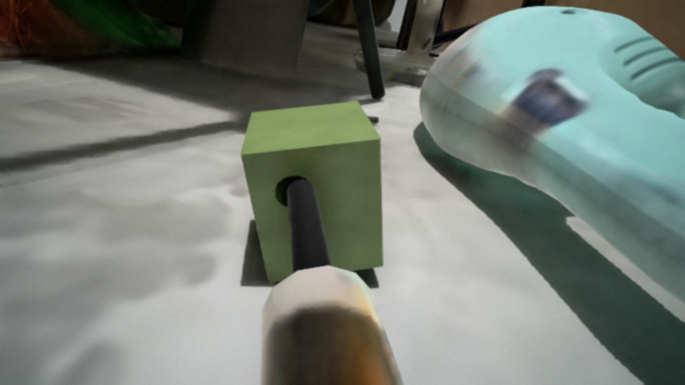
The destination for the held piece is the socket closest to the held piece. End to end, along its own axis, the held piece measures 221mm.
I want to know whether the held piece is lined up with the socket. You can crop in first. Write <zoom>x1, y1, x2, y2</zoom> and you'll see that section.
<zoom>230, 140, 350, 260</zoom>
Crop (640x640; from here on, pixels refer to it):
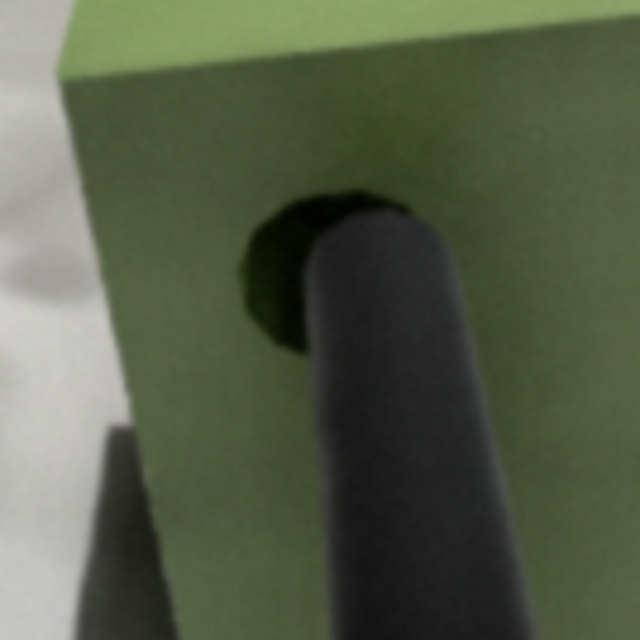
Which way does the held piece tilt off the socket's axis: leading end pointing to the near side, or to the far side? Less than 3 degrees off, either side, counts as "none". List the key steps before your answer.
If it were straight, the held piece would be seen about 28° from end-on
It's seen about 28° from end-on
Its tail end leans 28 - 28 = 0°
Answer: none
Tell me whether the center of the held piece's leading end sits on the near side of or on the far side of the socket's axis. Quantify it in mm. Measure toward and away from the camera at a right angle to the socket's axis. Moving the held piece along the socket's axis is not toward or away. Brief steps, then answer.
Leading end at (380, 267), socket at (340, 277)
Gap along the axis ≈ 6.3 mm
Pushed straight in, it lands at (375, 206)
Its miss has a component of 68.7 px to the near side
Scale that way ≈ 18.17 px/mm
Offset = 68.7 / 18.17 = 3.8 mm
Answer: near side, 3.8 mm
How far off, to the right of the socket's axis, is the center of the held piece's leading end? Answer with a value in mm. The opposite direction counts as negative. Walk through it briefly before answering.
Leading end at (380, 267), socket at (340, 277)
Gap along the axis ≈ 6.3 mm
Pushed straight in, it lands at (375, 206)
Its miss has a component of 38.7 px right
Scale that way ≈ 20.71 px/mm
Offset = 38.7 / 20.71 = 1.9 mm
Answer: +1.9
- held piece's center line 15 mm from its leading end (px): (390, 446)
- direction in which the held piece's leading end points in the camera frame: [-0.12, -0.47, 0.87]
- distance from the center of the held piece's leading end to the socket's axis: 4.2 mm
